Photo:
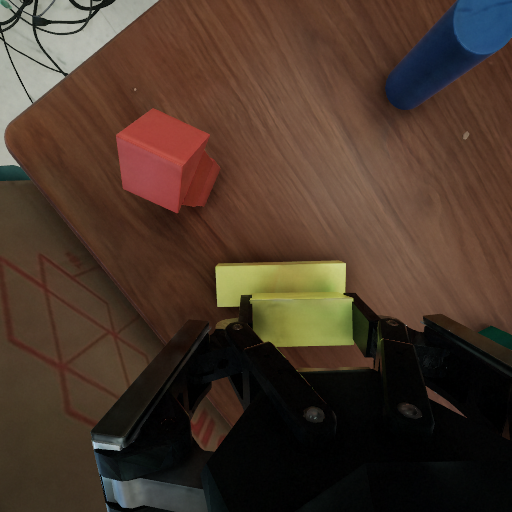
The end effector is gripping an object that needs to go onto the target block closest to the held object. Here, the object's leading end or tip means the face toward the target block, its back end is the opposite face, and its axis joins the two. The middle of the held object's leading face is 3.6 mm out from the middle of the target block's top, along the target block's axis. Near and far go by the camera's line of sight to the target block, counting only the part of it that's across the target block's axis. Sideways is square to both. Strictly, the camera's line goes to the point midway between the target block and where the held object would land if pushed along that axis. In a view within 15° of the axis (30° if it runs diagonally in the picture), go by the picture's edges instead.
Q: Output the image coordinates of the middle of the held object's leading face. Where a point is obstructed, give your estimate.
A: x=294, y=312
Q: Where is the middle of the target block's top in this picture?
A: x=281, y=285
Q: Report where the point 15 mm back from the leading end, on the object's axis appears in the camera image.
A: x=298, y=317
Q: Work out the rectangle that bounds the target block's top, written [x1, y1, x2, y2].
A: [214, 262, 346, 307]
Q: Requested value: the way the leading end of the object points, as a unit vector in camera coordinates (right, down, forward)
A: [-0.02, -0.01, 1.00]
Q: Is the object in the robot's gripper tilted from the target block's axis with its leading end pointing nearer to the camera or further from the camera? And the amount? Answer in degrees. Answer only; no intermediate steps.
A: 7° further
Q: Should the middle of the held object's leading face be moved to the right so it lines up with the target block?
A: no
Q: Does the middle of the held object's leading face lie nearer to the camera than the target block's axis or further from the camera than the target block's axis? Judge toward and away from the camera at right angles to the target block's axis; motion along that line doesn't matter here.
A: further
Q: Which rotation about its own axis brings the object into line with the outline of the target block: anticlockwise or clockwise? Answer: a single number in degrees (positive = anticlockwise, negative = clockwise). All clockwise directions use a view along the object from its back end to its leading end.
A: +1
